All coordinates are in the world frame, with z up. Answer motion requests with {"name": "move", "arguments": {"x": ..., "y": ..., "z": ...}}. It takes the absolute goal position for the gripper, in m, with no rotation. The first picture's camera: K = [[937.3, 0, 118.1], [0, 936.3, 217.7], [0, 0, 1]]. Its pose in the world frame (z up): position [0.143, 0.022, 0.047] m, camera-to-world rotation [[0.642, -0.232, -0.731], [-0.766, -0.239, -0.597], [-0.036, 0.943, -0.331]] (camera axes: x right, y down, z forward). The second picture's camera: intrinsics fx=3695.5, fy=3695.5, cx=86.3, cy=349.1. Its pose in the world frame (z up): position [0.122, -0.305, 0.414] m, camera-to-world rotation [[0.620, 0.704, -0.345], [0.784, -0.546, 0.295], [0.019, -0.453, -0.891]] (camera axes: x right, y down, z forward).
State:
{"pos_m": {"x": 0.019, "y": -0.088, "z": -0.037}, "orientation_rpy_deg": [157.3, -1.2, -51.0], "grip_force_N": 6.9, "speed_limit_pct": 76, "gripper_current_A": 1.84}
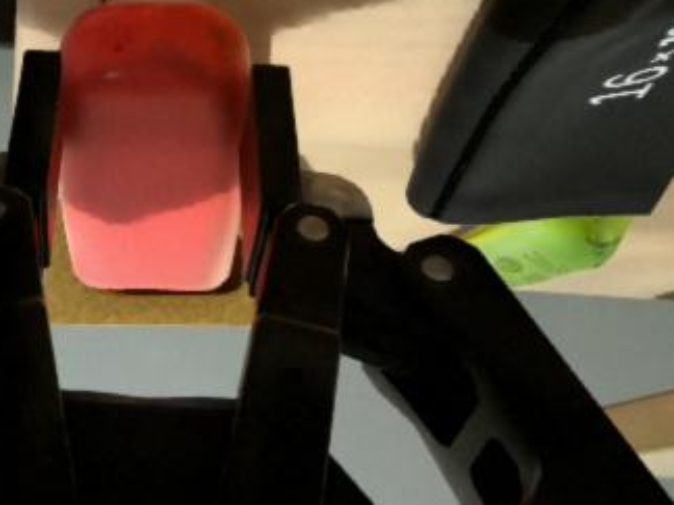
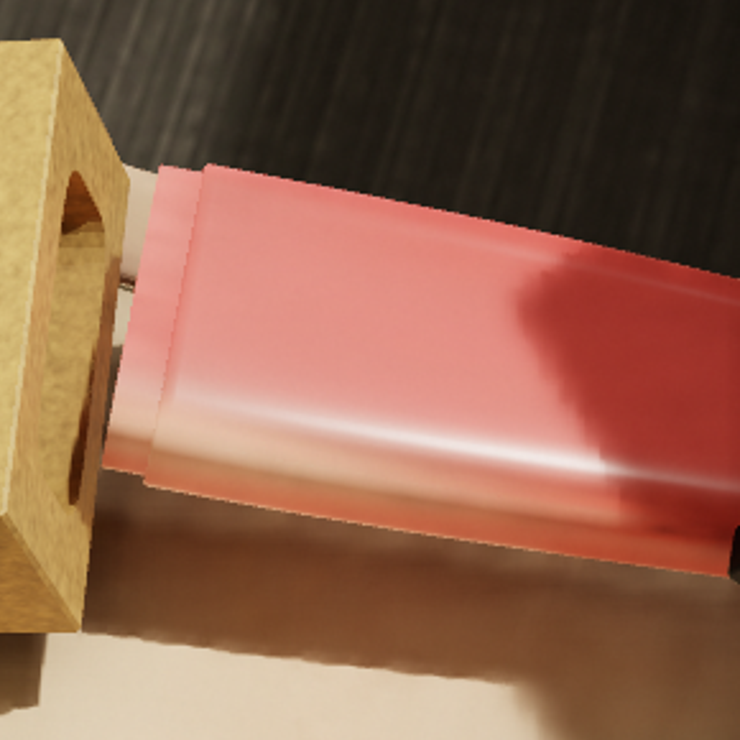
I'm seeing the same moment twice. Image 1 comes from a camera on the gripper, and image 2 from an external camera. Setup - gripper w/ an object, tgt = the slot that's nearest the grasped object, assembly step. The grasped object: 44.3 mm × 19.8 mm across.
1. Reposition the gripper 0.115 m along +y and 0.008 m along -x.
{"name": "move", "arguments": {"x": 0.011, "y": 0.027, "z": -0.037}}
